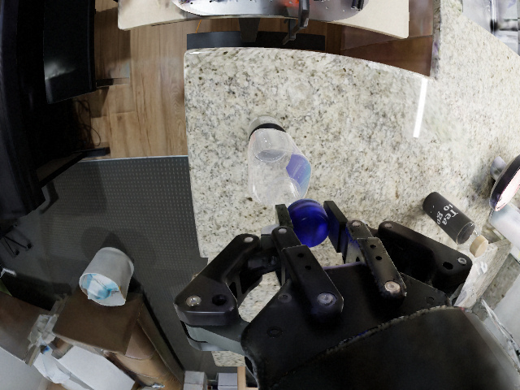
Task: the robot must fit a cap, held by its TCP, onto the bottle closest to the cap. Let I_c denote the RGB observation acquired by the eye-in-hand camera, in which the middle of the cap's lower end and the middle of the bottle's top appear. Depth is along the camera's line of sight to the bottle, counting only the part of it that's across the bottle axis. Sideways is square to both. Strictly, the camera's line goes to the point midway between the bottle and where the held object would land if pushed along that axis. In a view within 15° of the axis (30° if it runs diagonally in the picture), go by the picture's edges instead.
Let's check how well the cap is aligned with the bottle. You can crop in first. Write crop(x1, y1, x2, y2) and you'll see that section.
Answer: crop(240, 150, 340, 250)
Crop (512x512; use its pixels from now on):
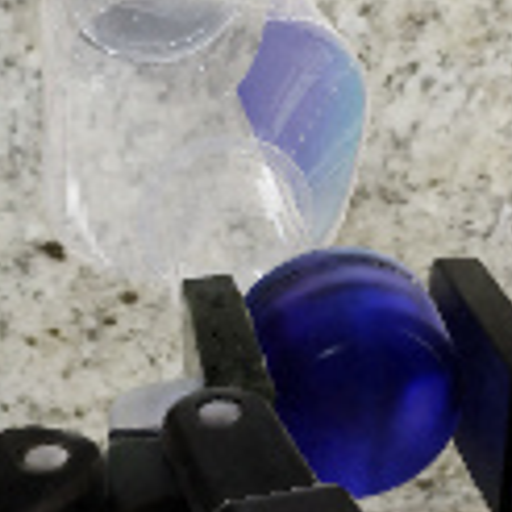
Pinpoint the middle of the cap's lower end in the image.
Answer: (331, 340)
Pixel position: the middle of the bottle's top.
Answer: (242, 273)
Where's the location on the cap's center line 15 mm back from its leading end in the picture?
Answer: (354, 401)
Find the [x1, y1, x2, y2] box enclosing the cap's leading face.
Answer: [225, 245, 435, 428]
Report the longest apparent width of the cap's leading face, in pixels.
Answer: 216
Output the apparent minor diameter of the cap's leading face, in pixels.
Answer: 177
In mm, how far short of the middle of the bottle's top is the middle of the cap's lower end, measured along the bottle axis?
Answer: 34 mm
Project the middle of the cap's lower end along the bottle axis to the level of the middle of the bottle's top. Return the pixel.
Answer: (287, 228)
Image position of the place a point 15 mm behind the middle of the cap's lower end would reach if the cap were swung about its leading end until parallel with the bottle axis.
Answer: (355, 402)
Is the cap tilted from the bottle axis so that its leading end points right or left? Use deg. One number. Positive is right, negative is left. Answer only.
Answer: 0
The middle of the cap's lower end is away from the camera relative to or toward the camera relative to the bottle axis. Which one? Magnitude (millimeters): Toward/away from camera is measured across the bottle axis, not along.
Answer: 5 mm toward
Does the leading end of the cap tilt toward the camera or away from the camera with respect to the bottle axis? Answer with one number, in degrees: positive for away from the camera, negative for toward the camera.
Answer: 0
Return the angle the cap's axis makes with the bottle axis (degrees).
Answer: 1
